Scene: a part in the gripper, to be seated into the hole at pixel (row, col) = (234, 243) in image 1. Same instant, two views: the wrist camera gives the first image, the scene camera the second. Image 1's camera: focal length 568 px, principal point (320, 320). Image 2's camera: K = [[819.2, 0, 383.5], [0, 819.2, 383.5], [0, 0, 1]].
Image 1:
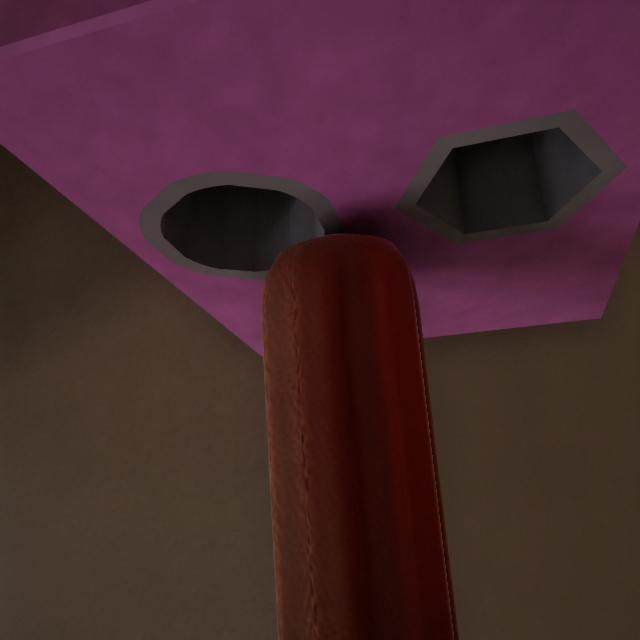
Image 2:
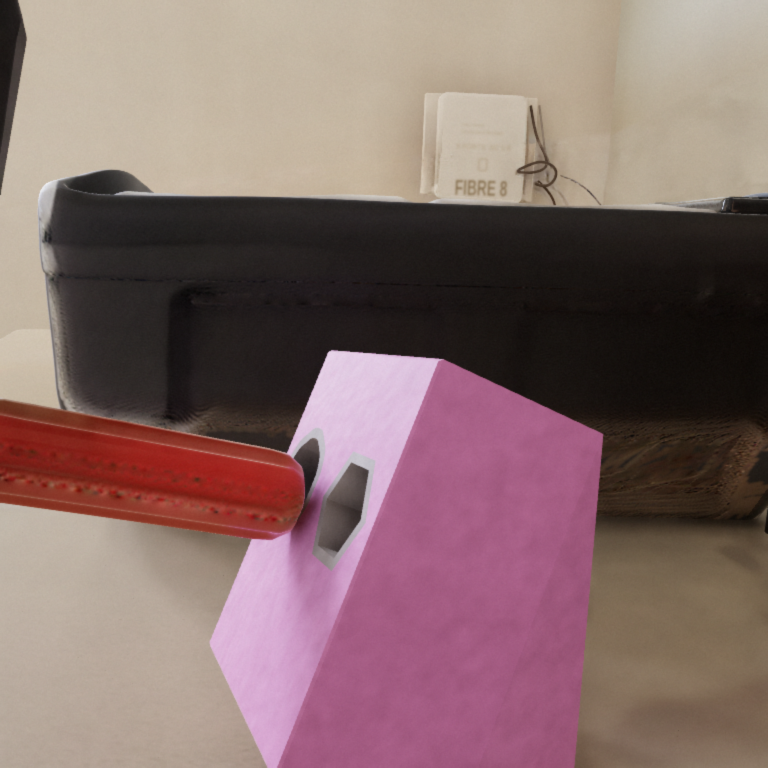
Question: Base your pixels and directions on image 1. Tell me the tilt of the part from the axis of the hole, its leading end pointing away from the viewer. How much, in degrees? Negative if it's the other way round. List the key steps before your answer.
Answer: If it were straight, the part would be seen about 60° from end-on
It's seen about 69° from end-on
Its back end leans 69 - 60 = 9° away from the viewer, so its leading end points toward the viewer
So: -9
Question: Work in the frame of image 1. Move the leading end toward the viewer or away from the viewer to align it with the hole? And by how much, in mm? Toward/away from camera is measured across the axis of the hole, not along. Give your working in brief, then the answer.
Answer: Image 1: leading end at (334, 242), hole at (243, 234)
Image 2: leading end at (300, 500), hole at (298, 480)
Let g be the gap along the axis, d the offset away from image 1's camera, and s the offset to the right in image 1
s ≈ 10.8 mm
In image 1 it looks 0.2 mm out along the axis: 0.86 g + 0.51 d - 0.05 s = 0.2
In image 2 it looks 3.5 mm across the axis (down is positive): 0.91 d + 0.41 s = 3.5
Solving: g = 1.5 mm, d = -1.0 mm
So: Away, 1.0 mm
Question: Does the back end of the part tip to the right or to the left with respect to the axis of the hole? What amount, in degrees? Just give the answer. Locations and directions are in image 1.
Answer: Right, 4°
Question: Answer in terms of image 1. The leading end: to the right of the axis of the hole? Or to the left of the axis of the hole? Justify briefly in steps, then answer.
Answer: Leading end at (334, 242), hole at (243, 234)
Gap along the axis ≈ 1.4 mm
Pushed straight in, it lands at (334, 232)
Its miss has a component of 90.5 px to the right
Scale that way ≈ 8.4 px/mm
Offset = 90.5 / 8.4 = 10.8 mm
So: Right
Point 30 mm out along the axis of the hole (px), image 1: (230, 495)
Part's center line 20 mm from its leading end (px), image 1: (349, 413)
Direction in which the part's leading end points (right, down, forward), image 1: [-0.08, -0.97, 0.23]
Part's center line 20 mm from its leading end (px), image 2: (202, 484)
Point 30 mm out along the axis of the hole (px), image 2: (164, 430)
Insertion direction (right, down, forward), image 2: [0.85, 0.38, 0.36]
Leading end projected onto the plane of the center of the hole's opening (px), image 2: (306, 502)
